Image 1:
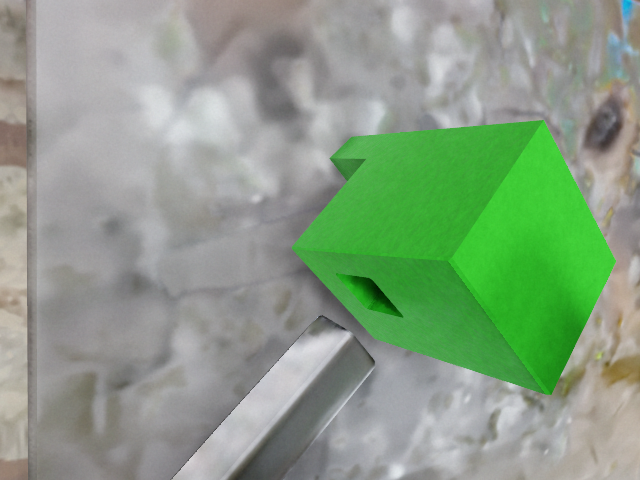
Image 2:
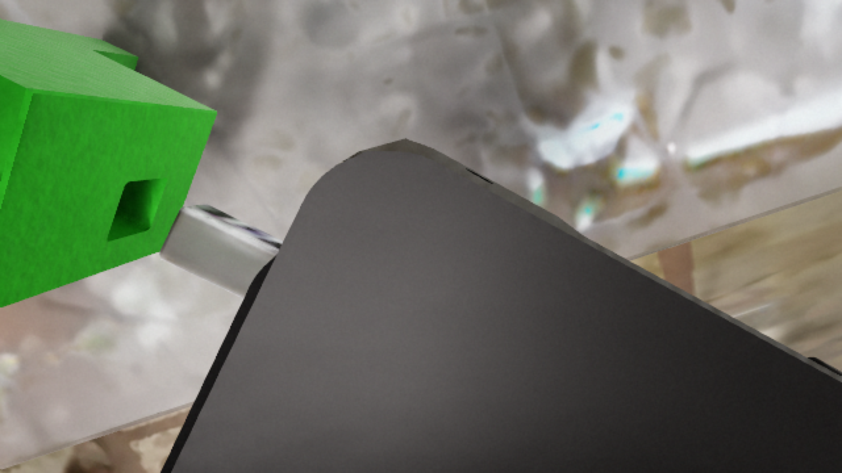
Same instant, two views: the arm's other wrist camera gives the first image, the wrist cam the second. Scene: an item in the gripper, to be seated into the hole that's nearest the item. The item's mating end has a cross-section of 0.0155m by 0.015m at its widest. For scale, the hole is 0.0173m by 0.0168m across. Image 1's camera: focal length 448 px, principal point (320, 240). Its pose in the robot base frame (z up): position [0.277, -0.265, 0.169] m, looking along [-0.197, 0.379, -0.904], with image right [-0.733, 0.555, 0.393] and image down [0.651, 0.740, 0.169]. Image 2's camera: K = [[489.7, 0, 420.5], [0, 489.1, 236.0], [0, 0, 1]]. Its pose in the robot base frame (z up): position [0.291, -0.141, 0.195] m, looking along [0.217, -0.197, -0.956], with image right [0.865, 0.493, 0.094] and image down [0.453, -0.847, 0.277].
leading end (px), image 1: (348, 337)
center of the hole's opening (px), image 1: (368, 294)
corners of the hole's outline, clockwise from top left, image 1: (334, 272), (371, 278), (405, 318), (366, 308)
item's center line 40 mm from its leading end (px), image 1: (242, 460)
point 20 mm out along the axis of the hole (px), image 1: (327, 351)
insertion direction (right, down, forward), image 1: [0.59, -0.72, 0.35]
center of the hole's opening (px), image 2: (138, 207)
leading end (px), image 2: (181, 228)
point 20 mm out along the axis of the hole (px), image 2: (206, 241)
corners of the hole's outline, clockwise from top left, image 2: (125, 182), (168, 177), (149, 230), (105, 242)
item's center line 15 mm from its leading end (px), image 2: (235, 254)
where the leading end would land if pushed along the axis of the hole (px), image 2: (133, 204)
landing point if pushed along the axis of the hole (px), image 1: (376, 298)

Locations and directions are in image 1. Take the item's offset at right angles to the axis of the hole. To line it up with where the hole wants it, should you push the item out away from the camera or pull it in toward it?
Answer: Push out

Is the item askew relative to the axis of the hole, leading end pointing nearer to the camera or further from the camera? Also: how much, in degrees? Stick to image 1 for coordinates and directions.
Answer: nearer, 4°

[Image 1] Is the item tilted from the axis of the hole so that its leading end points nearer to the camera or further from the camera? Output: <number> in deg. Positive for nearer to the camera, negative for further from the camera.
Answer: +4

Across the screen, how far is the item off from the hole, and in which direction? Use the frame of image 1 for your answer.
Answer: 2.5 mm to the right

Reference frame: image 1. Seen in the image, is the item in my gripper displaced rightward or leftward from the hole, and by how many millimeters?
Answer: Rightward, 2.5 mm

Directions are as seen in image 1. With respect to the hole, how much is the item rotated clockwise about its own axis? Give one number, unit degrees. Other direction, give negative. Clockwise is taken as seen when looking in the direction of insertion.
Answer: +8

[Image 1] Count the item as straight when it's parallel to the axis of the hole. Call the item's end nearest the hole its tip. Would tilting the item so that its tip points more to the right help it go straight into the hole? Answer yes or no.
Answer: no

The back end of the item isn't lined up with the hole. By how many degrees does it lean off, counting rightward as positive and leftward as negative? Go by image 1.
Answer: -5°
